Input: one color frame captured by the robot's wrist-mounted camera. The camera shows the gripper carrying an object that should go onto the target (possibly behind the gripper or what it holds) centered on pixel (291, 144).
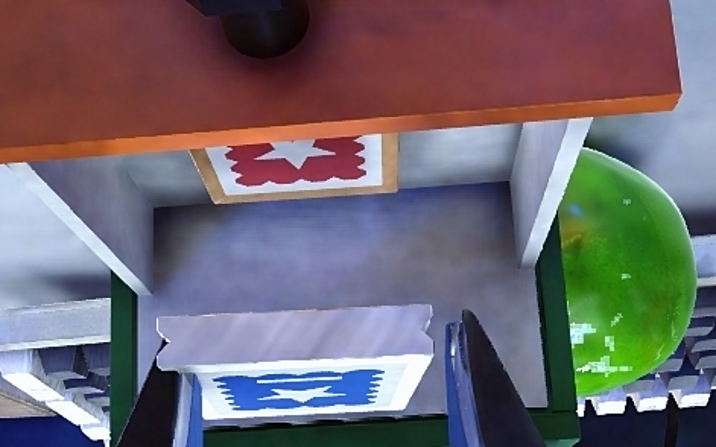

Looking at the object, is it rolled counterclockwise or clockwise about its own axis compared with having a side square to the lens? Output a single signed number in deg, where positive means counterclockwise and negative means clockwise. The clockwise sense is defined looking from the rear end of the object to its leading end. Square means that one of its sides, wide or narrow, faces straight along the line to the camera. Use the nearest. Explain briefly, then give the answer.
Across its leading end, its midline runs from (183,354) to (414,343)
Square to the camera, that would run from (182,353) to (414,343)
So it's rolled about 1° counterclockwise
Answer: 1
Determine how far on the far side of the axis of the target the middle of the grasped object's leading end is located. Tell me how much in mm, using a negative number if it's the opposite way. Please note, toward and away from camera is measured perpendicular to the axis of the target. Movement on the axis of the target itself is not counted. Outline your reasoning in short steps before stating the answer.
Leading end at (299,348), target at (291,144)
Gap along the axis ≈ 32.2 mm
Pushed straight on, it lands at (291,129)
Its miss has a component of 15.0 px closer to the camera
Scale that way ≈ 3.13 px/mm
Offset = 15.0 / 3.13 = 4.8 mm
Answer: -4.8
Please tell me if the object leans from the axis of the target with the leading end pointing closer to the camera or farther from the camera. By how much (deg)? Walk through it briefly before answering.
If it were straight, the object would be seen about 76° from end-on
It's seen about 78° from end-on
Its rear end leans 78 - 76 = 2° farther from the camera, so its leading end points closer to the camera
Answer: Closer, 2°
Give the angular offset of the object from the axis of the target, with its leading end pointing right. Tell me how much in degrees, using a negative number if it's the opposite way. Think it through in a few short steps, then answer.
Leading end at (299,348)
10 mm back along its center line: (302,421)
If it were straight, that would be at (302,421)
The difference has a component of 0.5 px right
At about 7.51 px/mm, that's 0.5 / 7.51 = 0.1 mm
Its rear end leans asin(0.1 / 10) = 1° that way, so its leading end points left
Answer: -1
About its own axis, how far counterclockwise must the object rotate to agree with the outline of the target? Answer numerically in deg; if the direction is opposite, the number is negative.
3
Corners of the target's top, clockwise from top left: (152,79), (400,63), (395,193), (210,204)
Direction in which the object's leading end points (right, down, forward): [-0.05, -0.98, 0.20]
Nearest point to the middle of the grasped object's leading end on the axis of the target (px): (299,356)
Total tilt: 1°
